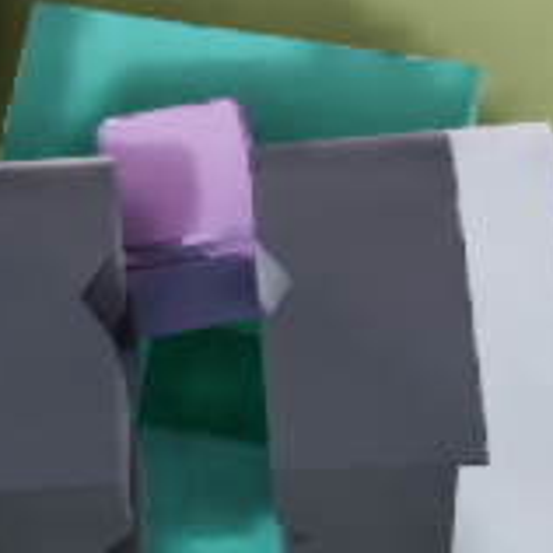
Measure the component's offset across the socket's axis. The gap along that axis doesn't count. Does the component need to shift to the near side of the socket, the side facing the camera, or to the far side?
near
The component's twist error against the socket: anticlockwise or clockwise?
The twist error is anticlockwise.
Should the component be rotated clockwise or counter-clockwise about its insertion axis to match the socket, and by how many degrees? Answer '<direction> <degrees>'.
clockwise 21
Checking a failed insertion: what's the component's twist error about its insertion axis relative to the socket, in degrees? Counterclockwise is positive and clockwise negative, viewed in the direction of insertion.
21°
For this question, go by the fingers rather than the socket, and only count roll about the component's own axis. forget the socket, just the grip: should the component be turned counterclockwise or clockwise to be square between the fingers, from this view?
clockwise
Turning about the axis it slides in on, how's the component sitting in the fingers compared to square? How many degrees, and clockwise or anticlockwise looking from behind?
7 degrees anticlockwise
